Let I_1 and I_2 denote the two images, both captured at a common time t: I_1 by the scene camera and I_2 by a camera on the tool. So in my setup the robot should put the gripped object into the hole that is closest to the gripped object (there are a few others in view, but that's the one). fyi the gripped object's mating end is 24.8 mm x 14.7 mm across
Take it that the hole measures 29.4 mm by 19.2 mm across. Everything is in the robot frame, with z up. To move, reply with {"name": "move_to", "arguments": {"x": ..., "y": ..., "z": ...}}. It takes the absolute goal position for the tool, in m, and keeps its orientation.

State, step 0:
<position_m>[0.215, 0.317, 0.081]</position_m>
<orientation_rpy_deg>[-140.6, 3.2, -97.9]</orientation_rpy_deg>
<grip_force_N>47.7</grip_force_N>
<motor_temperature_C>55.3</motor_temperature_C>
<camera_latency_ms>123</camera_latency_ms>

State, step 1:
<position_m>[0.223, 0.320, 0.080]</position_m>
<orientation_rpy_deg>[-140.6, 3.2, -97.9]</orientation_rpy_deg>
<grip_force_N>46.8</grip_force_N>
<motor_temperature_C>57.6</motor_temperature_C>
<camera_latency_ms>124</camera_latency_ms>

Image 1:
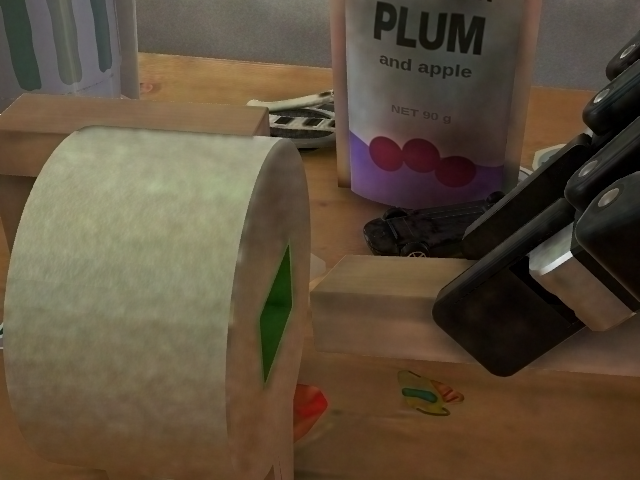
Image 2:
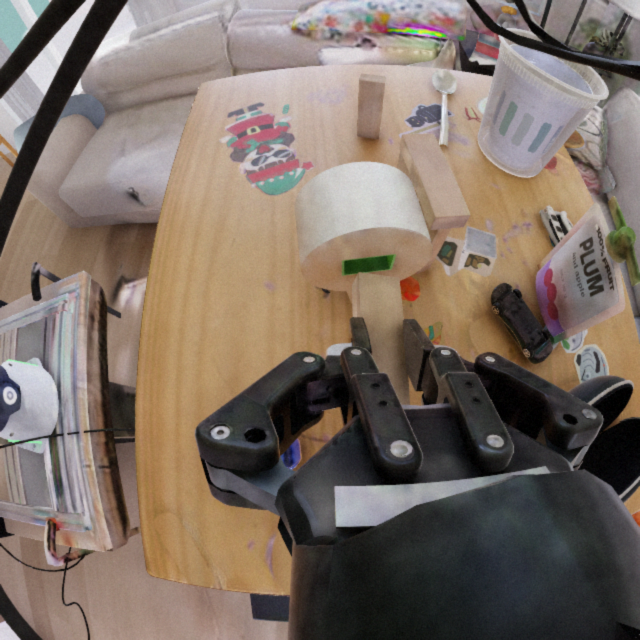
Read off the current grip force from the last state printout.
46.8 N
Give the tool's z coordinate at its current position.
0.080 m
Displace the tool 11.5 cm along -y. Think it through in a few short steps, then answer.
Now at [0.223, 0.320, 0.080]
Move by [0.000, -0.115, 0.000]
x: 0.223 + 0.000 = 0.223
y: 0.320 - 0.115 = 0.205
z: 0.080 + 0.000 = 0.080
Answer: {"name": "move_to", "arguments": {"x": 0.223, "y": 0.205, "z": 0.080}}
